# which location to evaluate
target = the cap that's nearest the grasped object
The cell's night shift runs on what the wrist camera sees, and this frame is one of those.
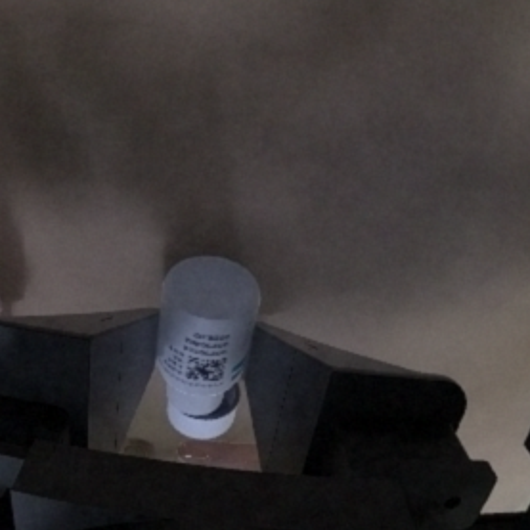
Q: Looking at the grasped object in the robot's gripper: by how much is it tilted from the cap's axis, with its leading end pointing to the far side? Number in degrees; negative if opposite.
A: +1
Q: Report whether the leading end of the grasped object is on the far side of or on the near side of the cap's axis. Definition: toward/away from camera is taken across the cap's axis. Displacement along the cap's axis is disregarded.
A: near side
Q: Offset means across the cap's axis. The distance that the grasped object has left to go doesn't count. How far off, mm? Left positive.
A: 3.0 mm
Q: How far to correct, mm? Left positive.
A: -3.0 mm
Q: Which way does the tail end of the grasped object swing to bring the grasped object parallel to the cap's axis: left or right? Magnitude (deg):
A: 1 degree left
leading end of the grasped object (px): [194, 392]
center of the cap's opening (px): [204, 390]
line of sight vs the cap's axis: 39 degrees
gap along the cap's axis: 1.0 mm
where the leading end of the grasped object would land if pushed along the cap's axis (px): [194, 393]
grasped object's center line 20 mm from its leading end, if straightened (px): [200, 351]
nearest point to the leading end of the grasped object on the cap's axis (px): [204, 388]
